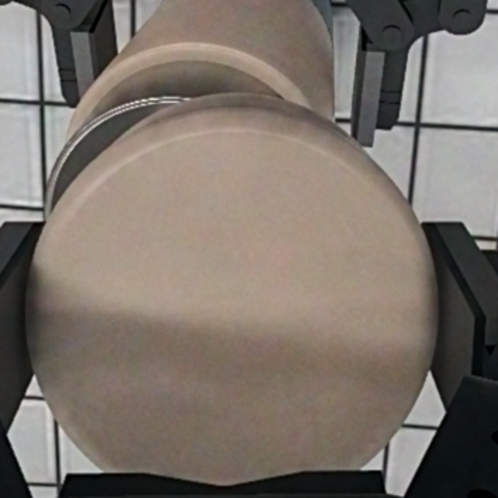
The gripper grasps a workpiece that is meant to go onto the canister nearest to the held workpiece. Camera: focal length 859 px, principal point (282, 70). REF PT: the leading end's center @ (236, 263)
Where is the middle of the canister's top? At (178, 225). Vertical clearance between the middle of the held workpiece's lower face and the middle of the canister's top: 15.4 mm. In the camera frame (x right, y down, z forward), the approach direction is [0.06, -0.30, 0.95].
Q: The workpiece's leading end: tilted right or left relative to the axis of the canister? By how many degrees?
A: left, 1°

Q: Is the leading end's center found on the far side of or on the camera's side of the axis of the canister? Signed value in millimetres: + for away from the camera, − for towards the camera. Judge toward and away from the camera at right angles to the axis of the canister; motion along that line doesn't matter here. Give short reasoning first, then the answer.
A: Leading end at (236, 263), canister at (178, 225)
Gap along the axis ≈ 15.4 mm
Pushed straight on, it lands at (244, 225)
Its miss has a component of 18.2 px towards the camera
Scale that way ≈ 4.33 px/mm
Offset = 18.2 / 4.33 = 4.2 mm
Answer: -4.2

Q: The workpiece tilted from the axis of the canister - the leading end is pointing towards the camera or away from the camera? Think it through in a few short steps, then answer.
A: If it were straight, the workpiece would be seen about 31° from end-on
It's seen about 16° from end-on
Its rear end leans 31 - 16 = 15° towards the camera, so its leading end points away from the camera
Answer: away

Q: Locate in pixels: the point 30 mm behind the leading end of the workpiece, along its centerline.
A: (233, 317)

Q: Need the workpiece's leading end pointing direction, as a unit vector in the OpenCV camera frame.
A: [-0.04, -0.05, 1.00]

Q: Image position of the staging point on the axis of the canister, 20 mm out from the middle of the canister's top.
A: (160, 276)

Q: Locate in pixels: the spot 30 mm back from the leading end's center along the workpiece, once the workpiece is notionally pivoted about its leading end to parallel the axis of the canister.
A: (215, 362)
